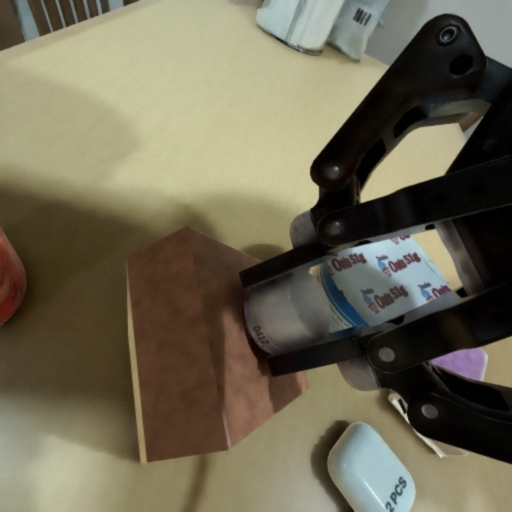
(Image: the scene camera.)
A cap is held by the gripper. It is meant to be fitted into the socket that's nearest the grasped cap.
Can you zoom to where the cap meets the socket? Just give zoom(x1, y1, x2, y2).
zoom(190, 250, 340, 400)
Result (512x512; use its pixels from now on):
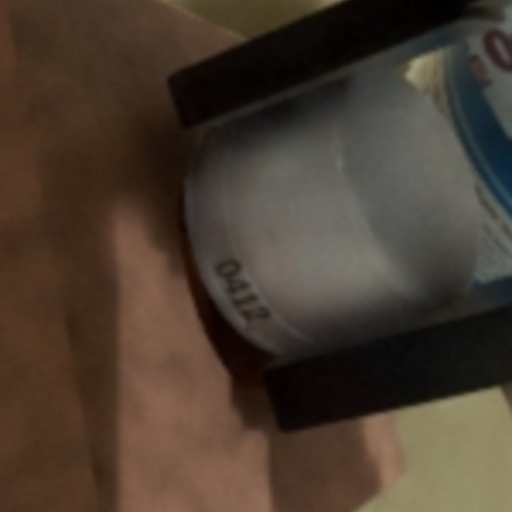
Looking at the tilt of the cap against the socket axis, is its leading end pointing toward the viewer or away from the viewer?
Away
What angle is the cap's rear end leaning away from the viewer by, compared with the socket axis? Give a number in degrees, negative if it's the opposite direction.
-17
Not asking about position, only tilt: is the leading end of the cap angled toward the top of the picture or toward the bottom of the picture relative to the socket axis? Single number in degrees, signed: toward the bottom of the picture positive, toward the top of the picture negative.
0
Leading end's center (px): (270, 229)
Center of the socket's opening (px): (242, 270)
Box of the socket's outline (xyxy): [178, 151, 297, 399]
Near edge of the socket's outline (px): (189, 289)
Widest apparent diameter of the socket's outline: 257 px
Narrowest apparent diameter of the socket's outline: 100 px
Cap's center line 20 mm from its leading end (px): (394, 188)
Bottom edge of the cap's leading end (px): (308, 352)
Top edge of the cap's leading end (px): (234, 112)
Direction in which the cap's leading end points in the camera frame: [-0.72, 0.37, 0.58]
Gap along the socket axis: 5.6 mm
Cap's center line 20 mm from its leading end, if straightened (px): (411, 184)
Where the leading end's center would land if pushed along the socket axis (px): (233, 241)
